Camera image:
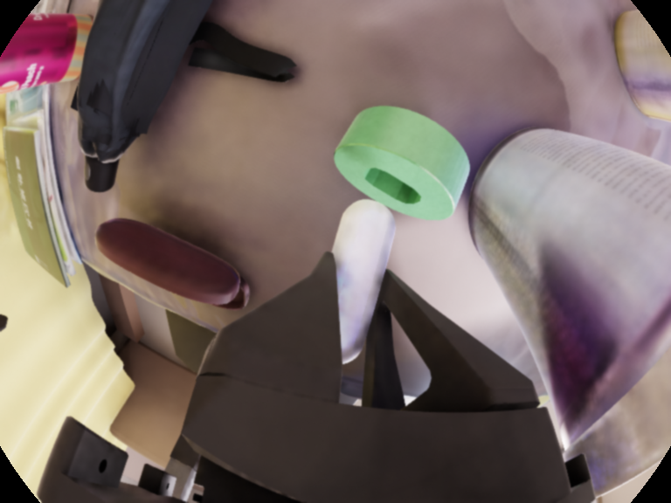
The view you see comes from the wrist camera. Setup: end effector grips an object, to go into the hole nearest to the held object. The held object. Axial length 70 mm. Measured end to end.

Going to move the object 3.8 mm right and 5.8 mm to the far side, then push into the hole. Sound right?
No. Swing the object's back end 12 deg left, pivoting on its leading end. Then make that move, and slide it straight in.
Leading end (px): [373, 202]
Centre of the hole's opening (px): [391, 186]
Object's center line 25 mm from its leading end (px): [358, 258]
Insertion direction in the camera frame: [0.47, -0.88, 0.07]
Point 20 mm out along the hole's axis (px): [372, 224]
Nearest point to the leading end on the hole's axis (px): [379, 210]
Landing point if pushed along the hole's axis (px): [386, 178]
